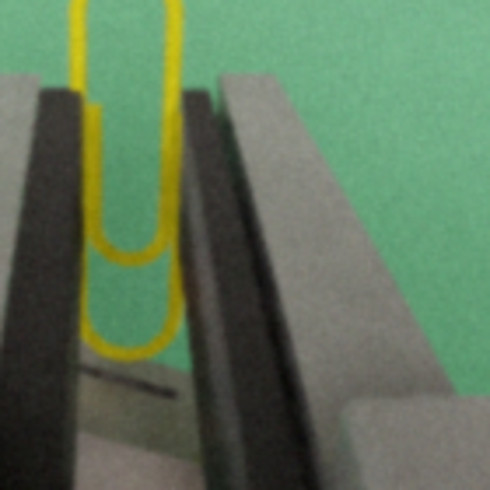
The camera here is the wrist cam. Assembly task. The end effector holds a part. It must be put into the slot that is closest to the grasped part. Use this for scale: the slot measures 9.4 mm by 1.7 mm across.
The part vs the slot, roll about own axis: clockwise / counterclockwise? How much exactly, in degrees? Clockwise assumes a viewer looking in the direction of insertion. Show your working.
Across its leading end, its midline runs from (89, 360) to (163, 362)
Matched to the slot, that would run from (89, 358) to (163, 364)
So it's rolled about 5° counterclockwise
Answer: counterclockwise, 5 deg
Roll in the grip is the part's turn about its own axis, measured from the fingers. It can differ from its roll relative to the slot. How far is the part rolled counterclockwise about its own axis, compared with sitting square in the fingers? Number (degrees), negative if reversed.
-3
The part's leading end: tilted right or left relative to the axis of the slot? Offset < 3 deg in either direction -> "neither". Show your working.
Leading end at (126, 361)
20 mm back along its center line: (131, 126)
If it were straight, that would be at (199, 126)
The difference has a component of 64.3 px left
At about 13.88 px/mm, that's 64.3 / 13.88 = 4.6 mm
Its rear end leans asin(4.6 / 20) = 13° that way, so its leading end points right
Answer: right
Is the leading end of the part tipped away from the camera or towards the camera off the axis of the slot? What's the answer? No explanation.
away
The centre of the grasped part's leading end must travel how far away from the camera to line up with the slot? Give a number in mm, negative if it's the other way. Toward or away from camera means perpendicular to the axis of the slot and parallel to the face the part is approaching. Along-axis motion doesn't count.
-0.5
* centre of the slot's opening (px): (125, 381)
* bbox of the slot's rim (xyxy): [67, 360, 182, 402]
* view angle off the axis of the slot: 62 deg
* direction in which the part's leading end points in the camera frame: [-0.01, 0.89, 0.46]
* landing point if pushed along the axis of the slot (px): (121, 376)
